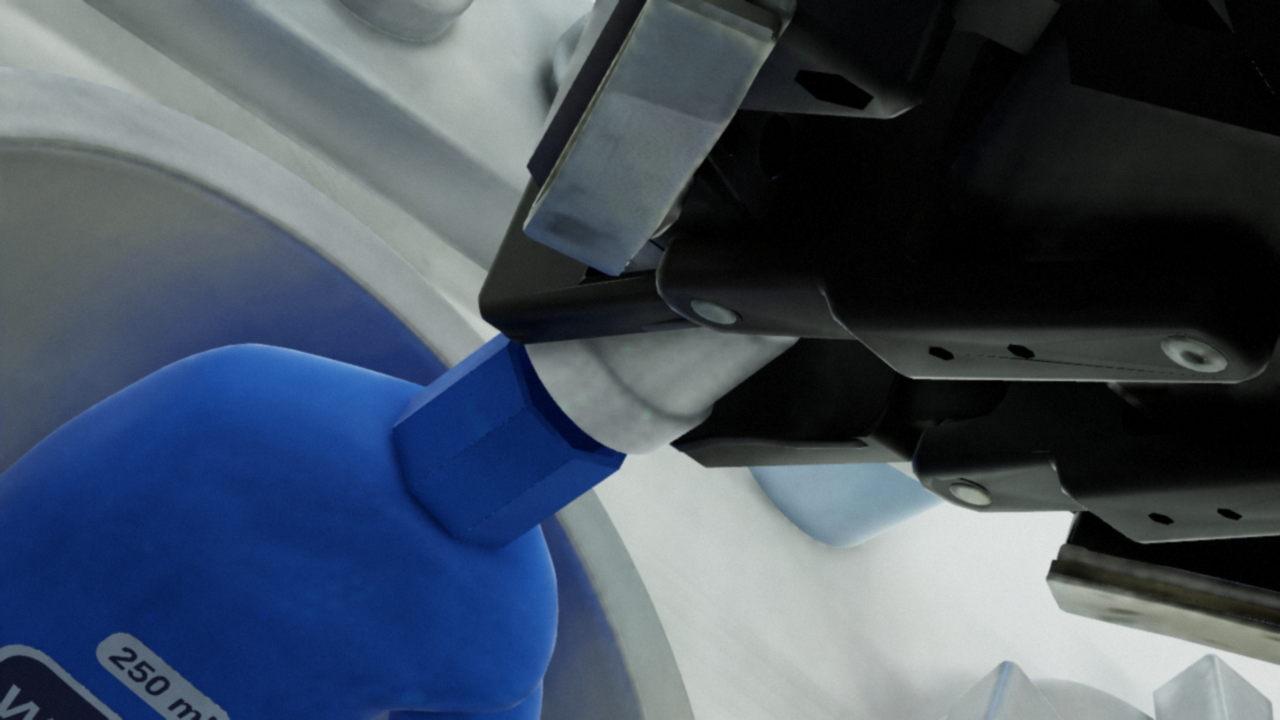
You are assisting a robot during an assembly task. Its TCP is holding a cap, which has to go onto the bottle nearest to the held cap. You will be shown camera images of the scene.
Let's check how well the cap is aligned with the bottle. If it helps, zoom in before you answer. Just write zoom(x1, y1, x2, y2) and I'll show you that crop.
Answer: zoom(400, 200, 730, 530)
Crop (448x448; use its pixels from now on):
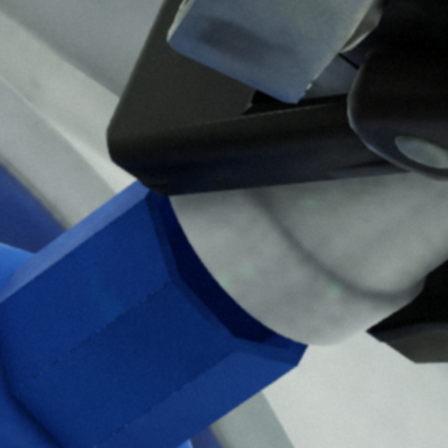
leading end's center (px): [266, 210]
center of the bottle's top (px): [235, 259]
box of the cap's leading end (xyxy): [155, 76, 372, 348]
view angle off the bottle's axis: 59°
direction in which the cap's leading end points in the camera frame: [-0.72, 0.47, 0.52]
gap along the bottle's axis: 2.7 mm
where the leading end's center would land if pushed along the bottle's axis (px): [243, 227]
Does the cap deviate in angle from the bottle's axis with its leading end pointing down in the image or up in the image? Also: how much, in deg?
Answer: 2° up
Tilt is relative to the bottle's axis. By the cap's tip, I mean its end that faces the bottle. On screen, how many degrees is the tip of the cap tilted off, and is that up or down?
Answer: 2°, up
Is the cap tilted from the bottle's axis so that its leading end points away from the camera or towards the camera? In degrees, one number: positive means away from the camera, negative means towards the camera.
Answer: 1
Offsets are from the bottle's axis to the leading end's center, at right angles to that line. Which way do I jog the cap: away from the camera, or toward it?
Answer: toward
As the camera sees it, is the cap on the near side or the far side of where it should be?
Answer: the far side
